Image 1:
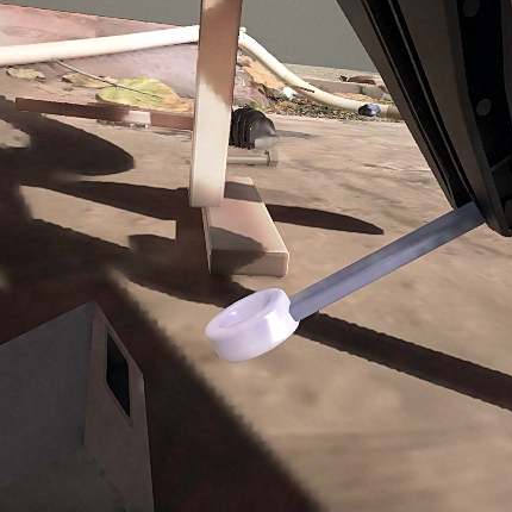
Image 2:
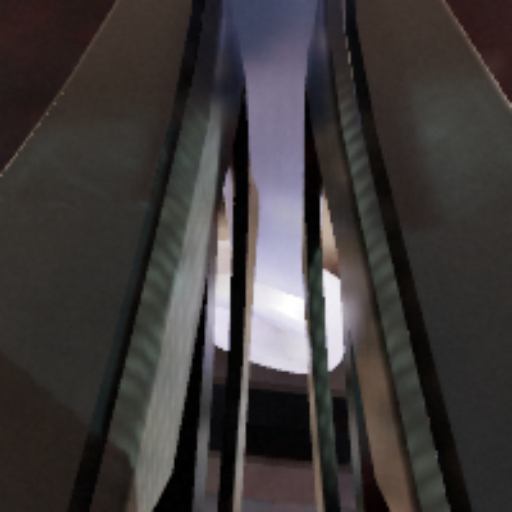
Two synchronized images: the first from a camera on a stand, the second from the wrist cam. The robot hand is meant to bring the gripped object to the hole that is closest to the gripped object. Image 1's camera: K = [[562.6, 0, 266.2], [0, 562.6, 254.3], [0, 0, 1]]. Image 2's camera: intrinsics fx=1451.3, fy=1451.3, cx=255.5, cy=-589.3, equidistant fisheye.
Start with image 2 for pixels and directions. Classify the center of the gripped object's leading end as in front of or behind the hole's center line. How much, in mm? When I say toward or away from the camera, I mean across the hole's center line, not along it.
Behind, 5 mm
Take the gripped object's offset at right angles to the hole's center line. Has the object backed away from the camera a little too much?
Yes
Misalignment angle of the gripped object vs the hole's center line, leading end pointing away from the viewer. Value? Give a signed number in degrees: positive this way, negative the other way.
1
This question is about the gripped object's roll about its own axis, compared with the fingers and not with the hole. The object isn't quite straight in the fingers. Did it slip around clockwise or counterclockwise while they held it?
It slipped around clockwise, 21 degrees.
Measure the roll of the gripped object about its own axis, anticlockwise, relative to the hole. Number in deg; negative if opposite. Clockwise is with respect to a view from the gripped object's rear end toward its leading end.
-13
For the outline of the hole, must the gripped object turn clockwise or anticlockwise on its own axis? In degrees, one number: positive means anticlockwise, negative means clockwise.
13
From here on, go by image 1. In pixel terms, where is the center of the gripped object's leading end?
(211, 346)
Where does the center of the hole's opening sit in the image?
(118, 372)
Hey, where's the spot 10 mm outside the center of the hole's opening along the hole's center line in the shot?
(166, 347)
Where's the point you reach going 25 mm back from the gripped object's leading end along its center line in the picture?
(324, 286)
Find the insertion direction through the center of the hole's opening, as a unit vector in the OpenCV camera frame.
[-0.89, 0.45, -0.07]
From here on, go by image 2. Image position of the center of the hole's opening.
(271, 423)
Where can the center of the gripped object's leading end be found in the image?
(270, 338)
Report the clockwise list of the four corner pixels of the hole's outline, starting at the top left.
(193, 380), (361, 399), (353, 466), (181, 446)
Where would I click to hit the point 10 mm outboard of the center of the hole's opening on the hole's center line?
(270, 398)
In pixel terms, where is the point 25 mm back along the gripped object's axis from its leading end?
(264, 249)
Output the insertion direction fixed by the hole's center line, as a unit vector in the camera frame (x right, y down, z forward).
[0.02, 0.84, 0.54]
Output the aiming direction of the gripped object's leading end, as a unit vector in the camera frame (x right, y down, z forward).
[0.03, 0.83, 0.55]
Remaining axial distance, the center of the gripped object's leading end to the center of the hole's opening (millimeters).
18 mm
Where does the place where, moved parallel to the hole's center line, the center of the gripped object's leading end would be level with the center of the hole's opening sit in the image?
(272, 388)
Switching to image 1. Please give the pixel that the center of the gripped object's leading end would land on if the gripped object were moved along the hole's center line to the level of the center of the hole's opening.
(129, 387)
